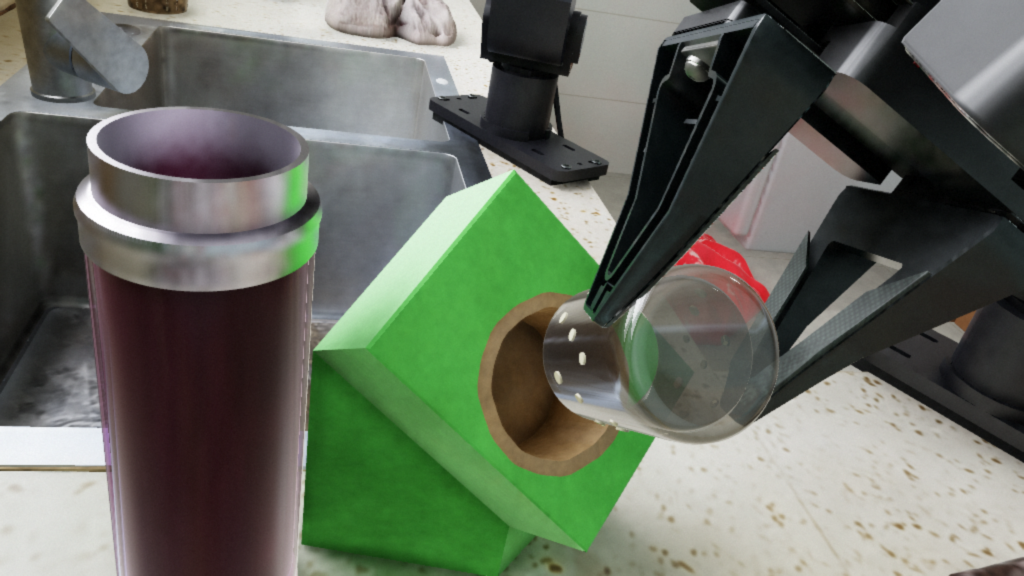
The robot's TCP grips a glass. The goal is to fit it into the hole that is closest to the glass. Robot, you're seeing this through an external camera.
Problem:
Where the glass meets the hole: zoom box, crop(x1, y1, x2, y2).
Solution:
crop(450, 106, 920, 576)
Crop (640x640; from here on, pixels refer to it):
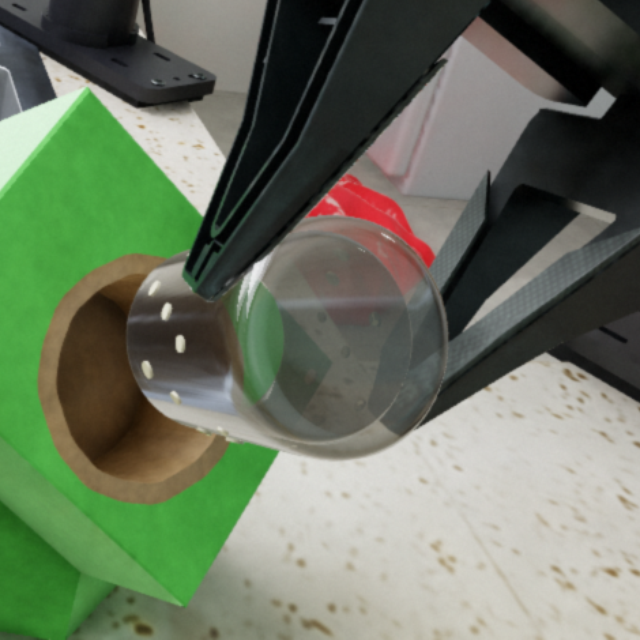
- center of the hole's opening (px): (147, 377)
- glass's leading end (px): (207, 337)
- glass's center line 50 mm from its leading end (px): (316, 336)
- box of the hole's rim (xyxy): [56, 273, 229, 483]
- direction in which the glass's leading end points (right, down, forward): [-0.32, 0.08, 0.94]
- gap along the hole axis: 10 mm
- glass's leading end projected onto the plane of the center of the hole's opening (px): (181, 338)
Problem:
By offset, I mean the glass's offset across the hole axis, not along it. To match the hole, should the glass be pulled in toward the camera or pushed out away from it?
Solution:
Pulled in
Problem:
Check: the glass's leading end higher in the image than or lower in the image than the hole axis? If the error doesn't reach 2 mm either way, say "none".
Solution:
higher
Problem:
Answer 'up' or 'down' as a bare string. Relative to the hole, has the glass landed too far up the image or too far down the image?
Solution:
up
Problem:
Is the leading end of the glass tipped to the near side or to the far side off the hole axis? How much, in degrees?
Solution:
far side, 13°
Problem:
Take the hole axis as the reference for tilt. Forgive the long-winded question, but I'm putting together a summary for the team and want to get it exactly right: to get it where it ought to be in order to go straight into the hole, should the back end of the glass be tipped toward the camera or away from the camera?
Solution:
Away
